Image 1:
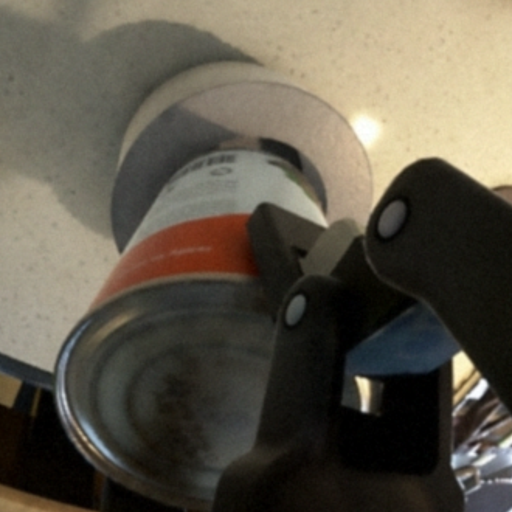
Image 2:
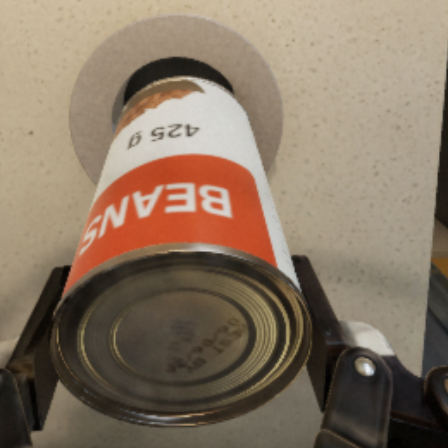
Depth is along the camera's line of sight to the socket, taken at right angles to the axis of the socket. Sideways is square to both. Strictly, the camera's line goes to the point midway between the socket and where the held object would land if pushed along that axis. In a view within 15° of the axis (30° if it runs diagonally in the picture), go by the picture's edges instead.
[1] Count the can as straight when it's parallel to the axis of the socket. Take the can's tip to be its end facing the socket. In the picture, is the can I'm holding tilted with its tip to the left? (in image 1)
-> No

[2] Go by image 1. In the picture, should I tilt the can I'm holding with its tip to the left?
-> Yes

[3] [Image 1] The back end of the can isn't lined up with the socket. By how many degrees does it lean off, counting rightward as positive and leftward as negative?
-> -9.1°

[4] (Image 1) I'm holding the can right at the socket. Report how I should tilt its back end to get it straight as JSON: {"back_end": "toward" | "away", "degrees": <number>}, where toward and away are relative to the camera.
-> {"back_end": "away", "degrees": 9.6}

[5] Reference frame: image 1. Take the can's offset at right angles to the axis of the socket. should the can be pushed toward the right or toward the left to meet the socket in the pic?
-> toward the right
